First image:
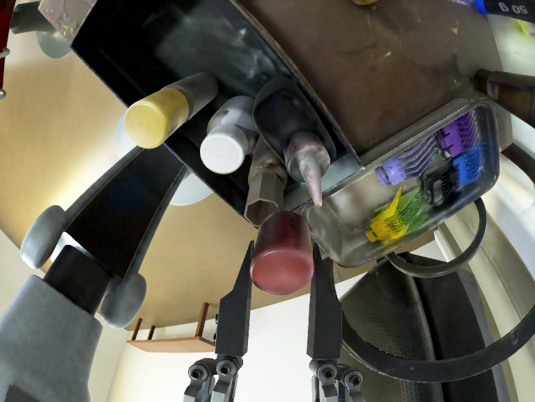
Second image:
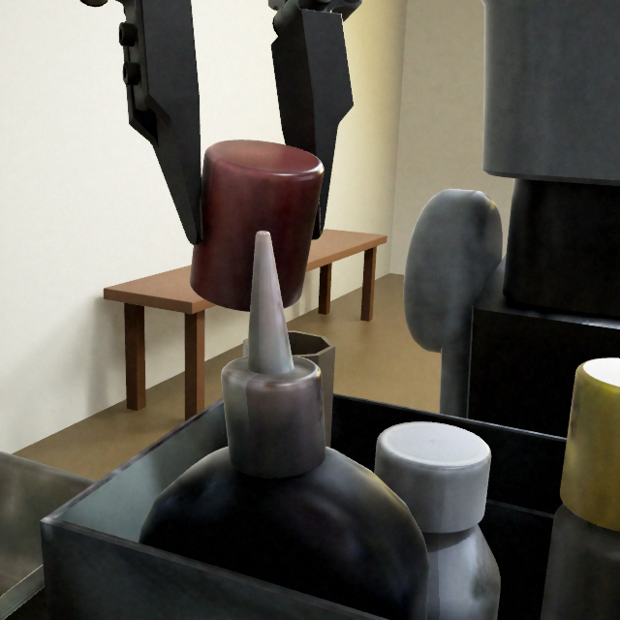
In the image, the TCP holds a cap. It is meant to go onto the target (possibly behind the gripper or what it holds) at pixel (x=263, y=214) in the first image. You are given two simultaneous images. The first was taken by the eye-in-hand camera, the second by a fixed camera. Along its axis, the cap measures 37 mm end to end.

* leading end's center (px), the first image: [283, 233]
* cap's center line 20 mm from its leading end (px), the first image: [283, 253]
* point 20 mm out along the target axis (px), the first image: [260, 235]
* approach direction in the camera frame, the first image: [0.06, -0.61, 0.79]
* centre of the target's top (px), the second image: [289, 343]
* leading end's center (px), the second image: [246, 286]
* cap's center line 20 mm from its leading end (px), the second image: [254, 217]
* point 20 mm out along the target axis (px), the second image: [291, 275]
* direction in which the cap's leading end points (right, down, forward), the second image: [-0.15, 0.89, 0.44]
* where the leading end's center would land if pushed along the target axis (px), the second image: [245, 348]
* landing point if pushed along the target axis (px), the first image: [284, 214]
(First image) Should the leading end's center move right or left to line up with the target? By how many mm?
13.7 mm left
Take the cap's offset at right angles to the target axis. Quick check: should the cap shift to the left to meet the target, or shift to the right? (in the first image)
It should shift to the left.
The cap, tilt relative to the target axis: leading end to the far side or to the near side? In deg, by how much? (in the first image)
13° to the far side
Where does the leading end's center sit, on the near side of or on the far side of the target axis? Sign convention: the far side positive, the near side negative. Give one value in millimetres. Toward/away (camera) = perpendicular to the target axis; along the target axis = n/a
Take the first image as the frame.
-0.6
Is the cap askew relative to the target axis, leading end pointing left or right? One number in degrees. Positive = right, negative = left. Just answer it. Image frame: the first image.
+1
